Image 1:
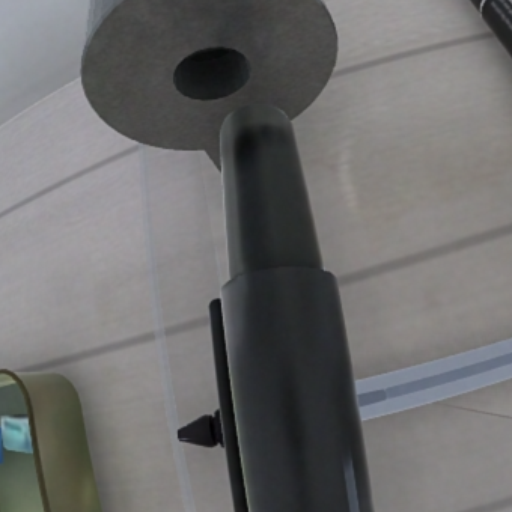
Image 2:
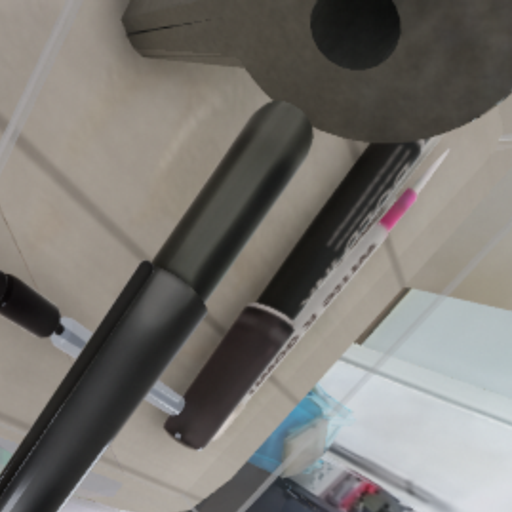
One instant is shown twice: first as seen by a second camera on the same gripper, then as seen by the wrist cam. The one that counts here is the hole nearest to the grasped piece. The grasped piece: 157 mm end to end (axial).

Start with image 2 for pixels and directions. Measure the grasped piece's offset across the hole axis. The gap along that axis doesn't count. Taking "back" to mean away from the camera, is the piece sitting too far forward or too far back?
too far back
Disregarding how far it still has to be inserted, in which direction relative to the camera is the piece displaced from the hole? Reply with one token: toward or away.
away
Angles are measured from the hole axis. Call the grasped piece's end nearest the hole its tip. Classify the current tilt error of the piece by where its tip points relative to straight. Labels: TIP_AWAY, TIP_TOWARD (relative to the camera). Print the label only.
TIP_AWAY
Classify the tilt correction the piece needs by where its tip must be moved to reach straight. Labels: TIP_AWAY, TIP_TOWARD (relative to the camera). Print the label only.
TIP_TOWARD
